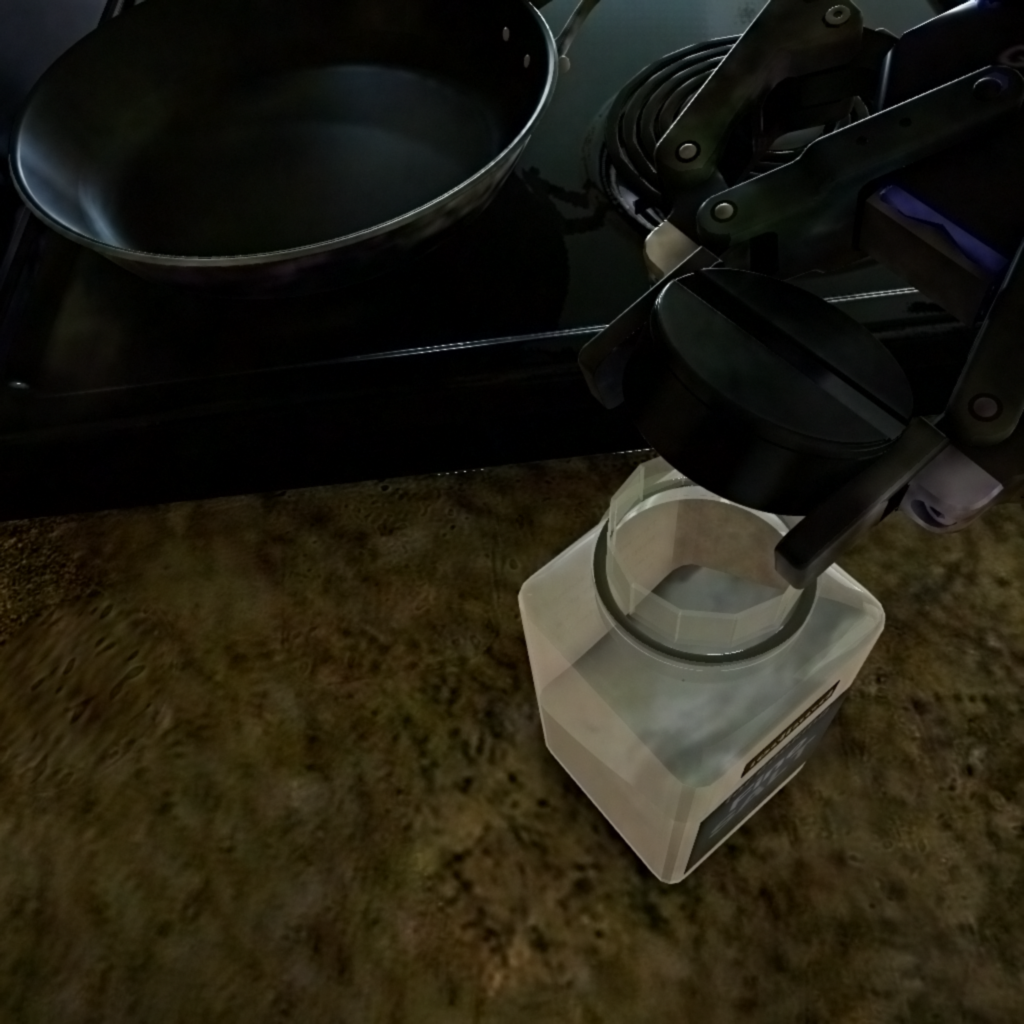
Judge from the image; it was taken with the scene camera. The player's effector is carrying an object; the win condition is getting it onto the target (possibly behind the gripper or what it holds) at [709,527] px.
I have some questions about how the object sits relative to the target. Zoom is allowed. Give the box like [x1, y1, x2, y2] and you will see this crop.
[380, 150, 950, 720]
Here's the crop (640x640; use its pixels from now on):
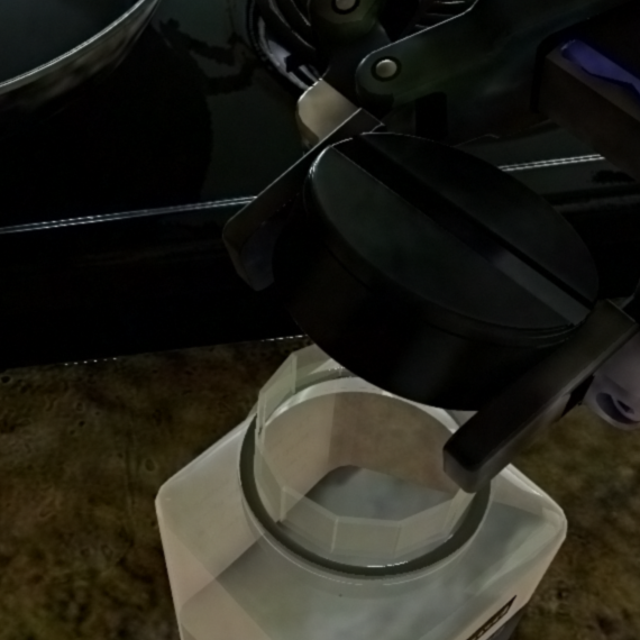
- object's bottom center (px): (407, 302)
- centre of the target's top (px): (370, 423)
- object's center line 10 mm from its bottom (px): (432, 262)
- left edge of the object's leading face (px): (273, 246)
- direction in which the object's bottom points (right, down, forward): [-0.26, 0.65, 0.71]
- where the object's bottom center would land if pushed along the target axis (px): (390, 386)
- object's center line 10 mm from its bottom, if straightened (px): (414, 267)
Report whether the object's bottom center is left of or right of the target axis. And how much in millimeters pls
3 mm right
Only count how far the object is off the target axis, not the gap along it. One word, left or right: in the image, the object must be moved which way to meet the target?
left
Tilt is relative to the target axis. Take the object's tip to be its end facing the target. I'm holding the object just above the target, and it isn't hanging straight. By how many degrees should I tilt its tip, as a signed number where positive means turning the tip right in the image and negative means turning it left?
18°
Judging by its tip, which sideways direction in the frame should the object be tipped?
Right
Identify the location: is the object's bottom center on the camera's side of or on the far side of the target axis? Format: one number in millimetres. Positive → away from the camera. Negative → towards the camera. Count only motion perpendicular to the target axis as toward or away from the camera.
10
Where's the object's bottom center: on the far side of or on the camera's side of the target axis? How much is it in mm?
10 mm to the far side
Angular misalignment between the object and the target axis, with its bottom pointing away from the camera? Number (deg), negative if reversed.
-14
